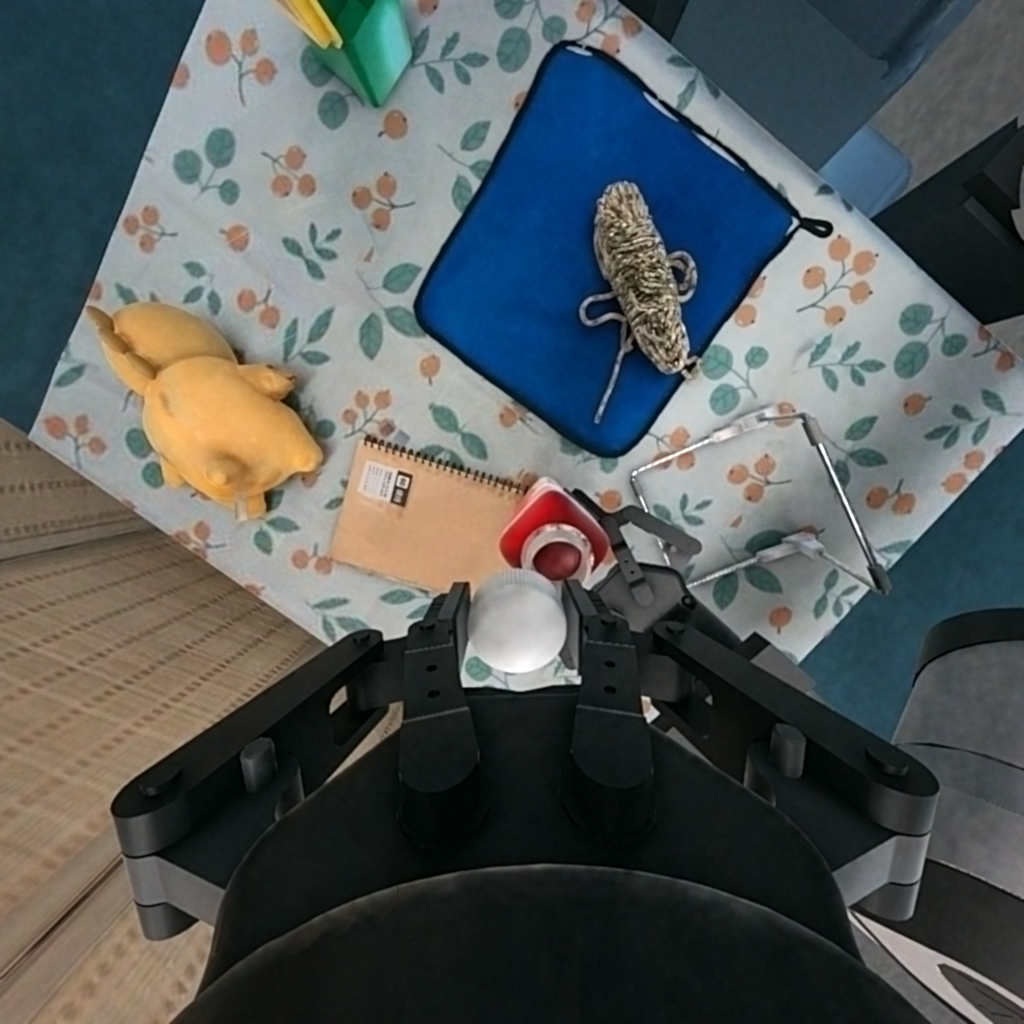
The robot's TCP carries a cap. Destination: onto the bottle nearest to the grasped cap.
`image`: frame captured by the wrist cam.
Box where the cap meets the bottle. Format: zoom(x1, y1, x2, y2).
zoom(380, 440, 640, 700)
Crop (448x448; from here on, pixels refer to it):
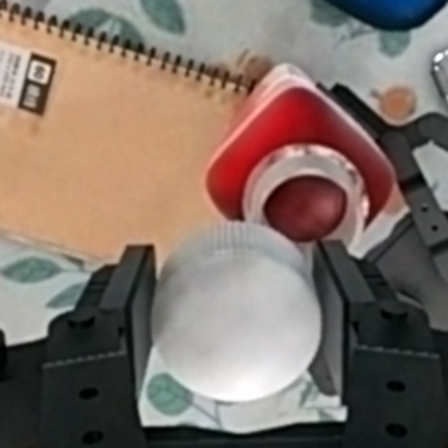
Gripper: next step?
Tilt the cap's tail end 3° left and 5° toward the camera, pivoting on its leading end. Shift the cap 21.5 mm right and 8.8 mm toward the camera. Then slide it straight on.
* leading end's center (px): [235, 293]
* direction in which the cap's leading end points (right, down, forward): [0.00, -0.25, 0.97]
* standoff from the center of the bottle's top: 29.1 mm
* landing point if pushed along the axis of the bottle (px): [239, 252]
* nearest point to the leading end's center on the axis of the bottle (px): [317, 257]
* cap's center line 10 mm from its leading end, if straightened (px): [233, 311]
